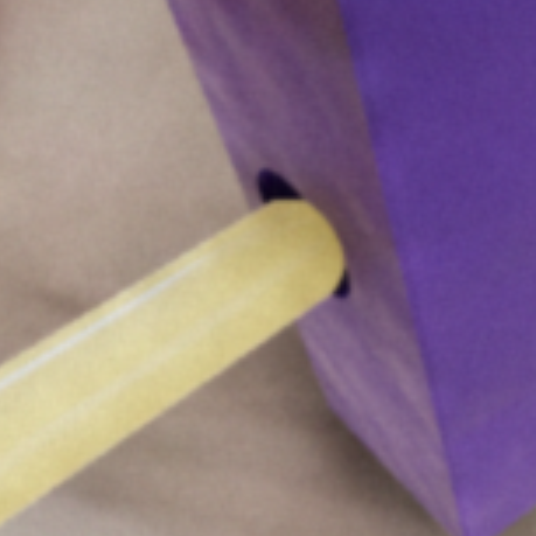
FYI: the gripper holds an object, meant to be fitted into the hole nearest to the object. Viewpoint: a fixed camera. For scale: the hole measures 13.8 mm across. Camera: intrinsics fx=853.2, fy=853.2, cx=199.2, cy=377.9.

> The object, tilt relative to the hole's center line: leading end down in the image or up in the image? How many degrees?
down, 2°
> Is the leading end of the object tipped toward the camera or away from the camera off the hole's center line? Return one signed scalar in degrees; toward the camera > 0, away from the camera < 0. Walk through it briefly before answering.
If it were straight, the object would be seen about 74° from end-on
It's seen about 62° from end-on
Its rear end leans 74 - 62 = 12° toward the camera, so its leading end points away from the camera
So: -12
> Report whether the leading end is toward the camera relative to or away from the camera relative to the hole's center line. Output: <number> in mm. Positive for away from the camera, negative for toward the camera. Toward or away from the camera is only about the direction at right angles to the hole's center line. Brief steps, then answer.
Leading end at [312, 240], hole at [302, 234]
Gap along the axis ≈ 1.4 mm
Pushed straight in, it lands at [325, 231]
Its miss has a component of 21.3 px toward the camera
Scale that way ≈ 3.28 px/mm
Offset = 21.3 / 3.28 = 6.5 mm
So: -6.5
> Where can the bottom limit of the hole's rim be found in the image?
[345, 298]
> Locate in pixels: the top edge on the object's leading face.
[282, 194]
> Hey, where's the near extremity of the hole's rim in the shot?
[320, 221]
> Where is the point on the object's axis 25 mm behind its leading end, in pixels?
[59, 405]
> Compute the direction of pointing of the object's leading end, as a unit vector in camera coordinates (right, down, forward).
[0.79, -0.54, 0.29]
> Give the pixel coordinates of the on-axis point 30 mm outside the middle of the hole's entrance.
[27, 426]
